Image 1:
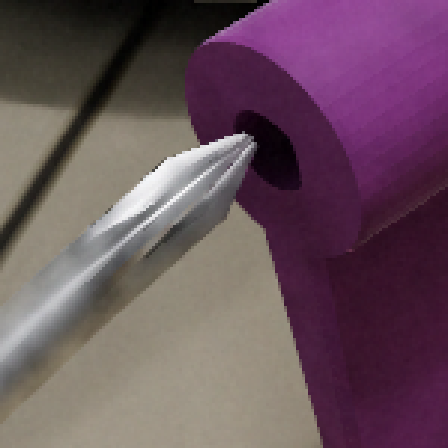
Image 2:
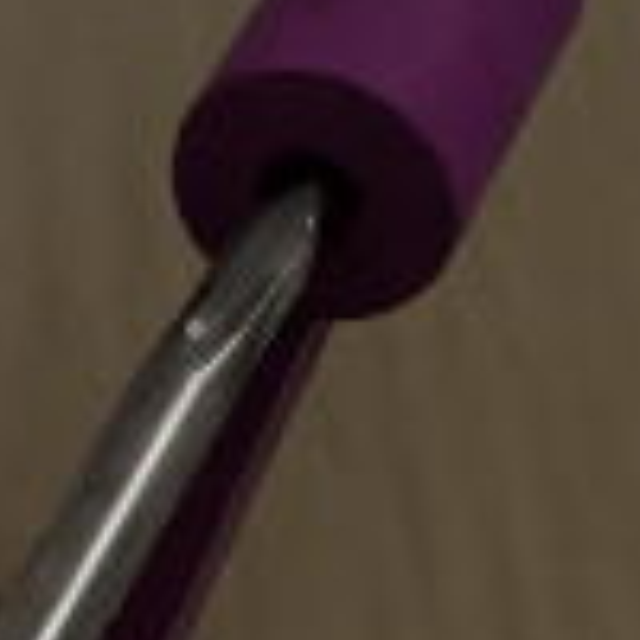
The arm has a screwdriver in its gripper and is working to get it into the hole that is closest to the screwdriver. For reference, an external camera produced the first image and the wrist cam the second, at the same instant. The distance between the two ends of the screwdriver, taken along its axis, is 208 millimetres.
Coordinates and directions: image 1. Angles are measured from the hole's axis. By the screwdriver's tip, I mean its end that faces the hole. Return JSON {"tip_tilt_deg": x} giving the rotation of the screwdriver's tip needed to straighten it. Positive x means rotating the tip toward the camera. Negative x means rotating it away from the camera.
{"tip_tilt_deg": -10}
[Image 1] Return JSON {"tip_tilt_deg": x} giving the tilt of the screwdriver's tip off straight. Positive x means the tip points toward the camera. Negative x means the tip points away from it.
{"tip_tilt_deg": 10}
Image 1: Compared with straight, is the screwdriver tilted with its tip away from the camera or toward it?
It's tilted with its tip toward the camera.
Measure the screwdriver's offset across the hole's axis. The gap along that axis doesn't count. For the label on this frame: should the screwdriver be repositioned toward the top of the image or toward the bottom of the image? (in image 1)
Bottom
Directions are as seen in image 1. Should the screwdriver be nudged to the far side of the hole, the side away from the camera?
Yes
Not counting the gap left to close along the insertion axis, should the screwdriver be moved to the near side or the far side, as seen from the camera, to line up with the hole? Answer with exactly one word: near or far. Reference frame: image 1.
far
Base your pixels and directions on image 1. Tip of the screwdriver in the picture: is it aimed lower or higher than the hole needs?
higher
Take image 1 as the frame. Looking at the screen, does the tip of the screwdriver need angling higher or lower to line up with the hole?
Lower
